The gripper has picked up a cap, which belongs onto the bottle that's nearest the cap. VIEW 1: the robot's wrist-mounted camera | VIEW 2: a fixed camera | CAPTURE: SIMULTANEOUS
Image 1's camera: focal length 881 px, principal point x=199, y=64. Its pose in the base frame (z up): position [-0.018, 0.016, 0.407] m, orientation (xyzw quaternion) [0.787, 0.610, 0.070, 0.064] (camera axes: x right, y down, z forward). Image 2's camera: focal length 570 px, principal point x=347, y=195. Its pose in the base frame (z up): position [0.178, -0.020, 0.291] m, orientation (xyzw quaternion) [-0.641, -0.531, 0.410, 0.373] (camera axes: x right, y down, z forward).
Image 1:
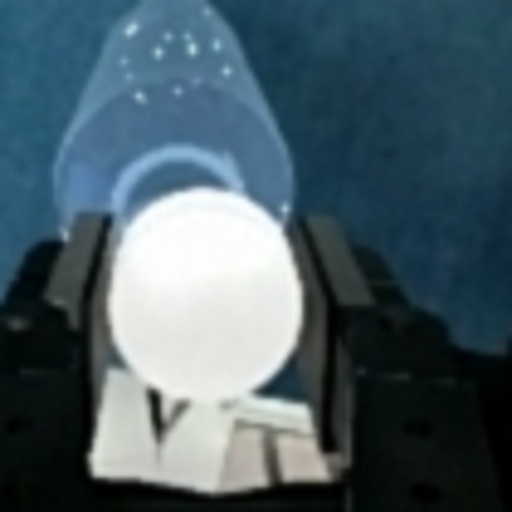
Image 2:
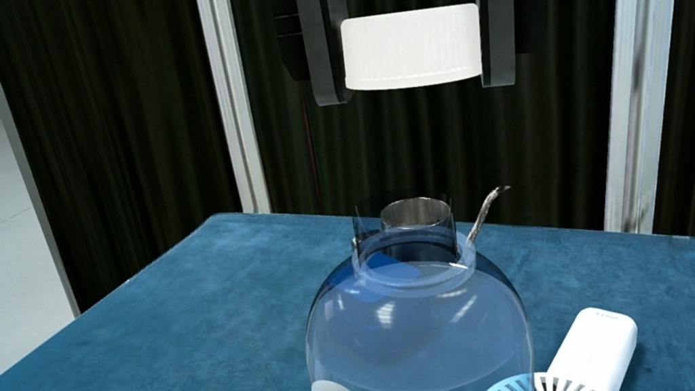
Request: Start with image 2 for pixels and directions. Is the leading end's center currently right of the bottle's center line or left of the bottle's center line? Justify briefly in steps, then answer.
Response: Leading end at x=413, y=78, bottle at x=412, y=252
Gap along the axis ≈ 43.4 mm
Pushed straight on, it lands at x=427, y=242
Its miss has a component of 15.9 px right
Scale that way ≈ 3.88 px/mm
Offset = 15.9 / 3.88 = 4.1 mm
Answer: Right
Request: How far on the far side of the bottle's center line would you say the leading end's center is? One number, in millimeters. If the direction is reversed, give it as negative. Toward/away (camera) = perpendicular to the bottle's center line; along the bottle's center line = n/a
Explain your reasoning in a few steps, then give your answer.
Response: Image 2: leading end at x=413, y=78, bottle at x=412, y=252
Image 1: leading end at x=203, y=279, bottle at x=180, y=216
Let g be the gap along the axis, d the offset away from image 2's camera, and s the offset to the right in image 2
s ≈ 4.1 mm
In image 2 it looks 40.1 mm out along the axis: 0.87 g + 0.49 d - 0.01 s = 40.1
In image 1 it looks 10.9 mm out along the axis: 0.35 g - 0.94 d - 0.05 s = 10.9
Solving: g = 43.6 mm, d = 4.4 mm
Answer: +4.4
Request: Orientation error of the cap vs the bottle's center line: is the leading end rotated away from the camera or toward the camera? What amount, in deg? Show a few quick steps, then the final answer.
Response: If it were straight, the cap would be seen about 78° from end-on
It's seen about 84° from end-on
Its rear end leans 84 - 78 = 6° away from the camera, so its leading end points toward the camera
Answer: Toward, 6 deg
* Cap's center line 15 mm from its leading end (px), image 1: x=206, y=311
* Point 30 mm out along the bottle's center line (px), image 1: x=181, y=273
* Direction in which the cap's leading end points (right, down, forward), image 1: [-0.02, -0.09, 1.00]
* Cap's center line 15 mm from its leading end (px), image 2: x=408, y=11
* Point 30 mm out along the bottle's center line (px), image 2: x=401, y=140
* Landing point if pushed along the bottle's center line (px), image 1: x=196, y=196
